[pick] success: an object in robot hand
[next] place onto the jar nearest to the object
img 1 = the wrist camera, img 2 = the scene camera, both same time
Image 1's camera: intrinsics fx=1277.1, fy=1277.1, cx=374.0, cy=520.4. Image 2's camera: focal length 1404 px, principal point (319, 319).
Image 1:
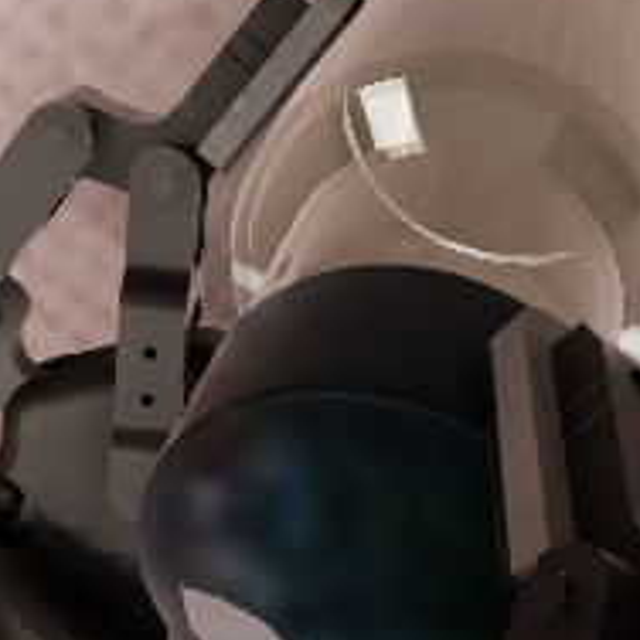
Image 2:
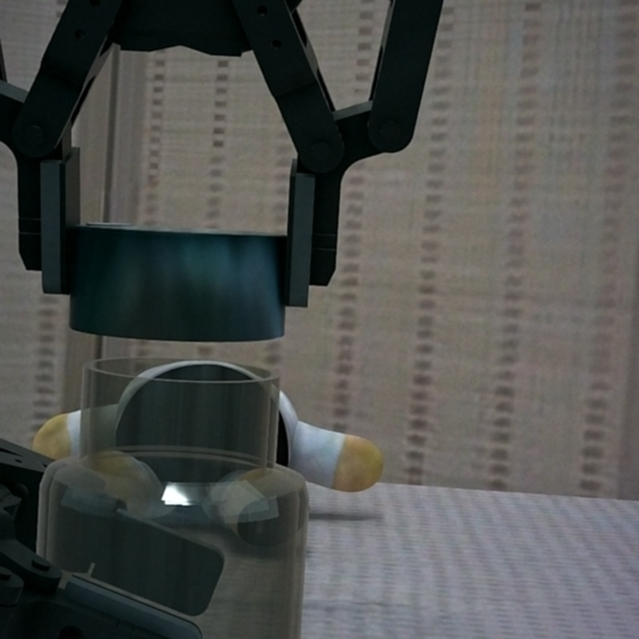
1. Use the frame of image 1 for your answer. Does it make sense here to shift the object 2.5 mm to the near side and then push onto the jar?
Yes. It's already straight, so go ahead.
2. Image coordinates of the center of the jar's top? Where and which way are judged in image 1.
(420, 397)
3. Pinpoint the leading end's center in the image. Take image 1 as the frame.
(407, 455)
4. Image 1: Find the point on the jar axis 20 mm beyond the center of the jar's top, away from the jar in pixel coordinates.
(396, 481)
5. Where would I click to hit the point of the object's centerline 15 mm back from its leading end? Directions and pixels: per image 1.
(386, 523)
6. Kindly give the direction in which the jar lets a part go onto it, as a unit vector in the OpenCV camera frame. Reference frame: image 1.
[0.19, -0.62, 0.76]
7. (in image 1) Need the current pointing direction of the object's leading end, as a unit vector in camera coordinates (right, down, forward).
[0.19, -0.63, 0.75]
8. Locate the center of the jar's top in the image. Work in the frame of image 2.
(182, 368)
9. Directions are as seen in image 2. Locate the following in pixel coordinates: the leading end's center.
(177, 330)
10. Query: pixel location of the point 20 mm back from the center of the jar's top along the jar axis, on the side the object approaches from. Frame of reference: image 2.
(187, 297)
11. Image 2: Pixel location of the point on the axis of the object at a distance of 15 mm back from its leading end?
(179, 277)
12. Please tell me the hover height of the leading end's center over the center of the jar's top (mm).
10.7
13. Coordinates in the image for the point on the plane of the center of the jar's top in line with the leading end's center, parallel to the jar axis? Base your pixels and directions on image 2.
(175, 369)
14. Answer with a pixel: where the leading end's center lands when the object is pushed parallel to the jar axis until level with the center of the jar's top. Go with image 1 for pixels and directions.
(419, 412)
